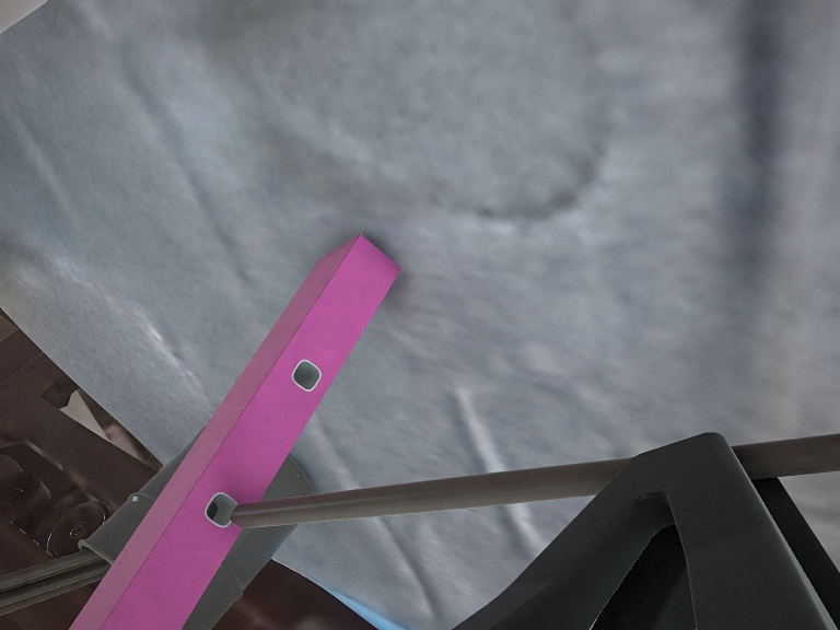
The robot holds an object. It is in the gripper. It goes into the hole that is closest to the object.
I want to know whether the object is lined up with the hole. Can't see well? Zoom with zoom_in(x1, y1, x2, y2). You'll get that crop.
zoom_in(180, 460, 290, 570)
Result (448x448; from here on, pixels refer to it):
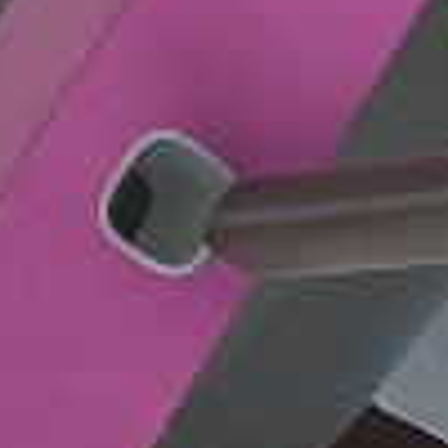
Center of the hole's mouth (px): (169, 202)
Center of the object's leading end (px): (243, 229)
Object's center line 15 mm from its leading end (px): (356, 217)
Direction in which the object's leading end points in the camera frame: [-0.63, 0.22, 0.75]
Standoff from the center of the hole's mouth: 3.4 mm
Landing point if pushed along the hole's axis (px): (226, 229)
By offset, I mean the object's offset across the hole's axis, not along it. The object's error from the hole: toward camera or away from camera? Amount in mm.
Away from camera, 3.9 mm.
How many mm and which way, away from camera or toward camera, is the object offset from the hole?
3.9 mm away from the camera.
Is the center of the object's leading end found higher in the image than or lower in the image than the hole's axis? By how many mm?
1.9 mm lower
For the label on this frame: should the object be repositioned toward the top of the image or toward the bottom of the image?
Top
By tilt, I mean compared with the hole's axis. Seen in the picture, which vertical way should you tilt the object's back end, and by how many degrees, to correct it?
Down, 2°
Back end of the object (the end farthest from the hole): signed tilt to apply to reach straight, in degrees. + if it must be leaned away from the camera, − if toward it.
-8°
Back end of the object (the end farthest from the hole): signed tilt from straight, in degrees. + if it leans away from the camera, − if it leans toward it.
8°
